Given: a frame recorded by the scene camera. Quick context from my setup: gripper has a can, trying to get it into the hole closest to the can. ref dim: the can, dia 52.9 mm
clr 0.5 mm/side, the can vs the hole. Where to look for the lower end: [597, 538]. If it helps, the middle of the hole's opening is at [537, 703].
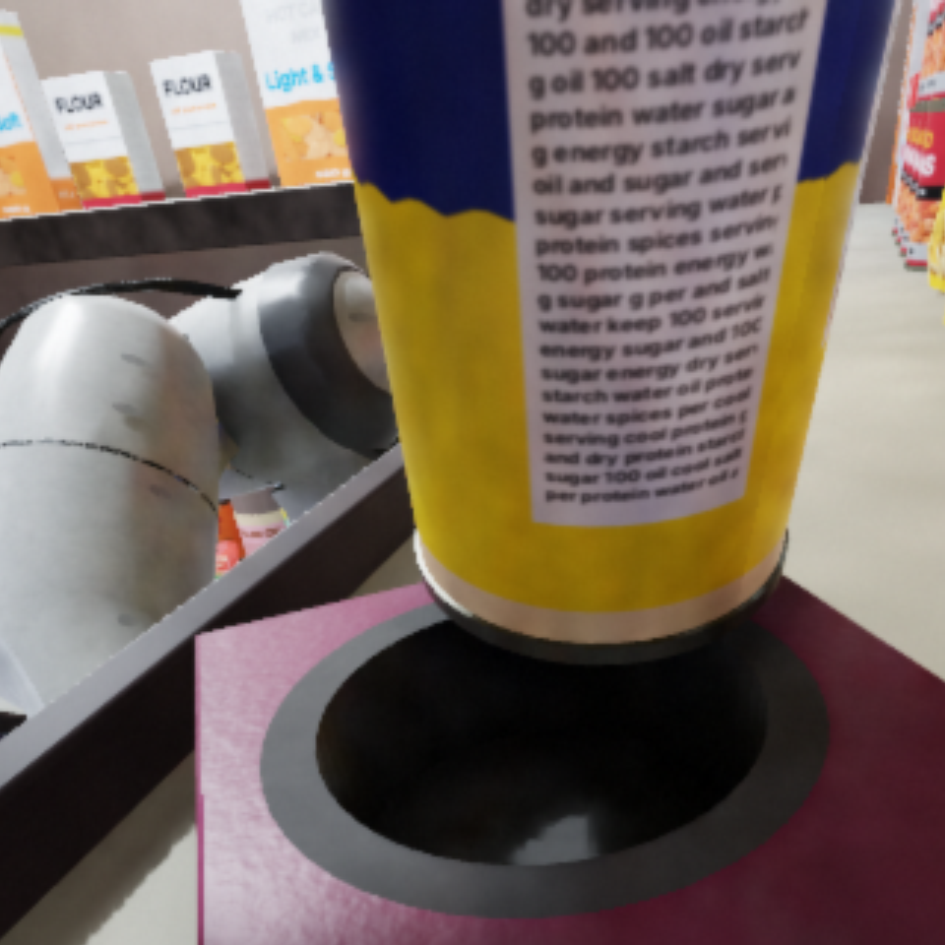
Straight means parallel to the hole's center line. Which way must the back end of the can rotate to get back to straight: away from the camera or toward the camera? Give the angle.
Away from the camera, 13°
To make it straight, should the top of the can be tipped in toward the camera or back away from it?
It should be tipped 13 degrees back away from the camera.
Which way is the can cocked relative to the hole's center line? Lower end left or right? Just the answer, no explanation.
Left
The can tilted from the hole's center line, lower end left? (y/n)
Yes
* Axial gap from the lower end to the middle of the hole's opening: 7.7 mm
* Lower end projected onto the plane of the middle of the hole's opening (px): [600, 585]
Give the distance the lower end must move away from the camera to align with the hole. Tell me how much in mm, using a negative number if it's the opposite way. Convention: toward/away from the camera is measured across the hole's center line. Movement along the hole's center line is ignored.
-30.5
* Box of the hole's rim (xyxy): [315, 599, 767, 865]
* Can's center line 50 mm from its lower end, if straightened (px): [579, 117]
